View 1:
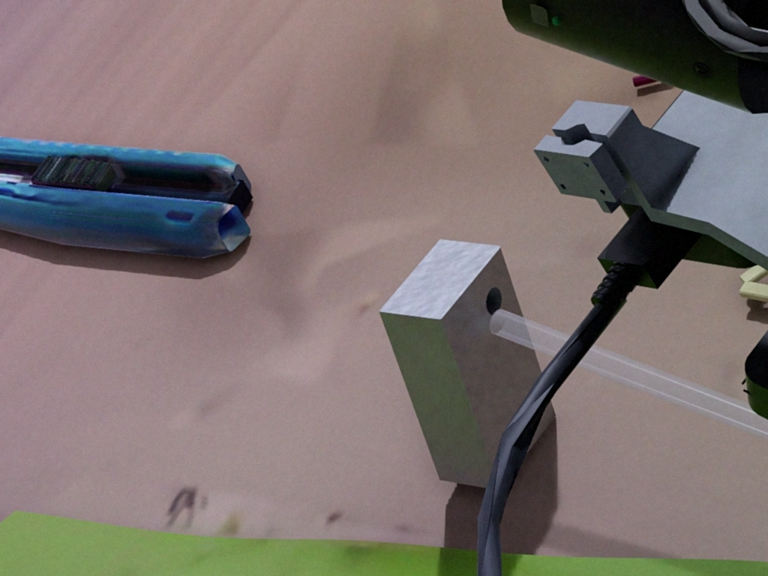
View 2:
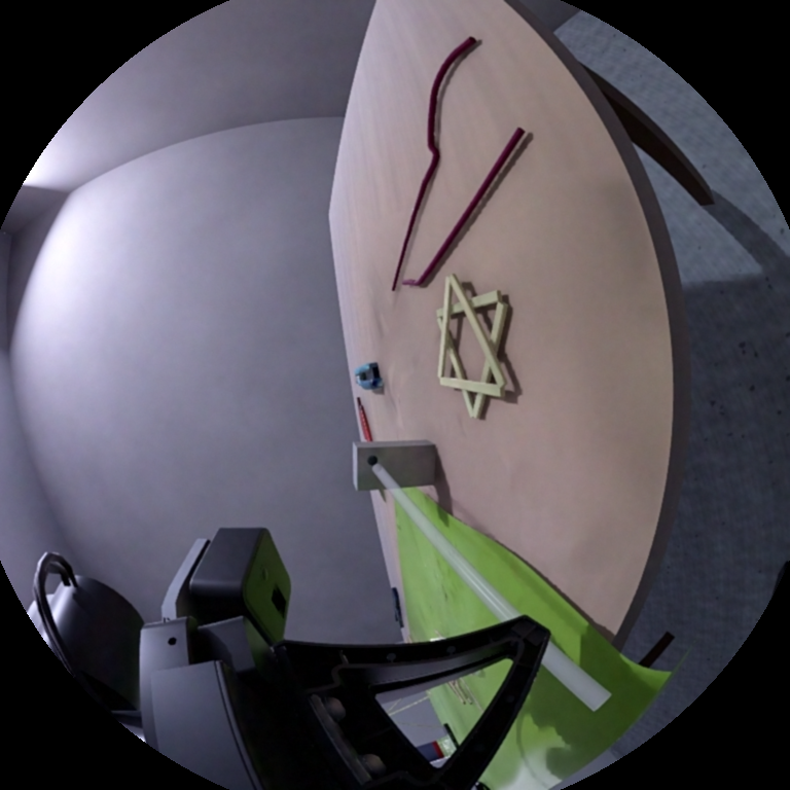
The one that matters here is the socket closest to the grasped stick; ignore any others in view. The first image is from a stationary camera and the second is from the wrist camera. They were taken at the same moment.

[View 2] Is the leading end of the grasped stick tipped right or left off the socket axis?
Left

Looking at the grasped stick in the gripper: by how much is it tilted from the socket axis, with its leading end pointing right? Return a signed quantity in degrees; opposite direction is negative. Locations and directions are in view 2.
-7

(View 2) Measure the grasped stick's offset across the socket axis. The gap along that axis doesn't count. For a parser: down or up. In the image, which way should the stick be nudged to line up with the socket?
up

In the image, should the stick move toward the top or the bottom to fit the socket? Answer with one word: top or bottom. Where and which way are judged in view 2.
top

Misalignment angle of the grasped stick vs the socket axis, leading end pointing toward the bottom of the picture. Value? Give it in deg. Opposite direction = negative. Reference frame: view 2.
-9

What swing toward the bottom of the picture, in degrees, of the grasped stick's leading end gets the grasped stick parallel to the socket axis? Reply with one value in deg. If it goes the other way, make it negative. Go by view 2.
9

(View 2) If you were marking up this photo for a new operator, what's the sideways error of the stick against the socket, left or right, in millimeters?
Right, 3 mm

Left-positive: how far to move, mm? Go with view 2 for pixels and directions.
3 mm
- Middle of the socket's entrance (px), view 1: (493,301)
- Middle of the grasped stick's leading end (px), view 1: (497,321)
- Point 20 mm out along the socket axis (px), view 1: (552,308)
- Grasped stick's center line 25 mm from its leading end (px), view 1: (567,348)
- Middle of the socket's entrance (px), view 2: (372,460)
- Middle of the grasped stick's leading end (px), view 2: (377,468)
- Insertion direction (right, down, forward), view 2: [-0.26, -0.04, 0.96]
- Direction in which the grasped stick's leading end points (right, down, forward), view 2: [-0.38, -0.19, 0.90]
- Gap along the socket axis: 3 mm
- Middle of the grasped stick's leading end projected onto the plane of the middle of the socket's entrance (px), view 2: (376,467)
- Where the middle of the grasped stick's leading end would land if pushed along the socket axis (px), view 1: (487,320)
